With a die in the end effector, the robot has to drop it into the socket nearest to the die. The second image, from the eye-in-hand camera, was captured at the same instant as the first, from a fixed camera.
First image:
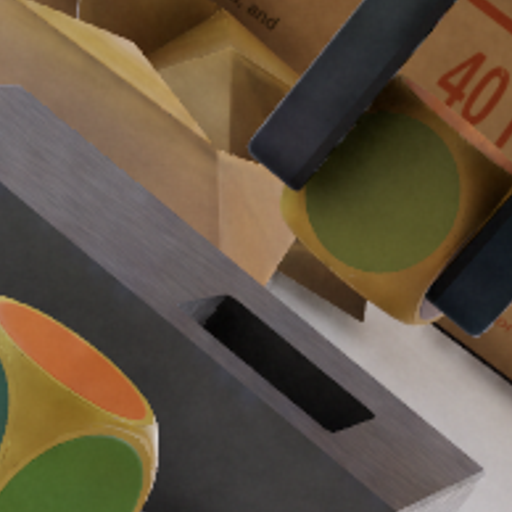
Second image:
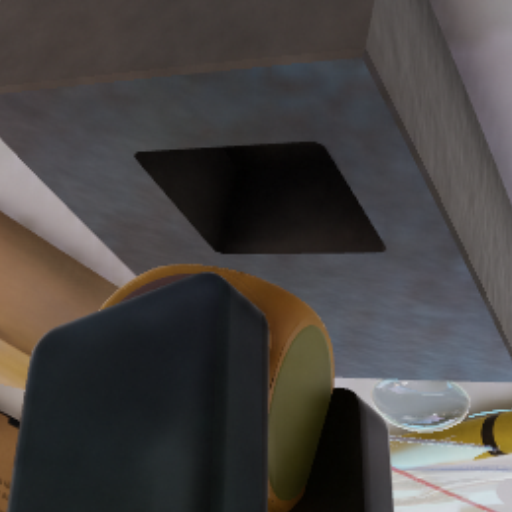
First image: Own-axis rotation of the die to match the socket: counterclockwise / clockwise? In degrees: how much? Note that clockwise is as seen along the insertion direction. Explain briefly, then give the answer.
Across its leading end, its midline runs from (283, 211) to (415, 330)
Matched to the socket, that would run from (280, 211) to (417, 330)
So it's rolled about 6° clockwise
Answer: 6° counterclockwise
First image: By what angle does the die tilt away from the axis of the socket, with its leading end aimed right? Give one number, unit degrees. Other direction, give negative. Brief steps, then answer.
Leading end at (348, 270)
10 mm back along its center line: (409, 197)
If it were straight, that would be at (406, 196)
The difference has a component of 3.6 px right
At about 9.62 px/mm, that's 3.6 / 9.62 = 0.4 mm
Its rear end leans asin(0.4 / 10) = 2° that way, so its leading end points left
Answer: -2
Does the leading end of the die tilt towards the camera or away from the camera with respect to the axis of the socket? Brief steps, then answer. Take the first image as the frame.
If it were straight, the die would be seen about 79° from end-on
It's seen about 82° from end-on
Its rear end leans 82 - 79 = 3° away from the camera, so its leading end points towards the camera
Answer: towards
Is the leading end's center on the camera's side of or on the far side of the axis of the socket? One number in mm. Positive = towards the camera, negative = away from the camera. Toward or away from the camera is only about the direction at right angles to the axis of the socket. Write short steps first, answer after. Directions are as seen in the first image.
The first image: leading end at (348, 270), socket at (278, 361)
The second image: leading end at (236, 309), socket at (263, 204)
Let g be the gap along the axis, d the offset away from the first image's camera, and s the offset to the right in the first image
s ≈ 0.0 mm
In the first image it looks 12.0 mm out along the axis: 0.98 g + 0.21 d = 12.0
In the second image it looks -0.1 mm across the axis (right is positive): -0.77 d - 0.64 s = -0.1
Solving: g = 12.2 mm, d = 0.1 mm
Answer: -0.1
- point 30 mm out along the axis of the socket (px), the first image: (451, 137)
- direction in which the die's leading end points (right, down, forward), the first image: [-0.64, 0.75, 0.15]
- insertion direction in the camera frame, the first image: [-0.61, 0.77, 0.20]
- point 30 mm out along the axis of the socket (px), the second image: (193, 479)
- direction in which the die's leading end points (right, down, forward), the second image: [0.29, -0.81, 0.52]
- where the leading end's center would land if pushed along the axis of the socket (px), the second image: (262, 204)
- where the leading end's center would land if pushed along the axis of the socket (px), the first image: (278, 361)
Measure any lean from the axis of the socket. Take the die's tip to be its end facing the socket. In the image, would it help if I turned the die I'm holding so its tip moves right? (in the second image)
No
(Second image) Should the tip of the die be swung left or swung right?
It should be swung left.
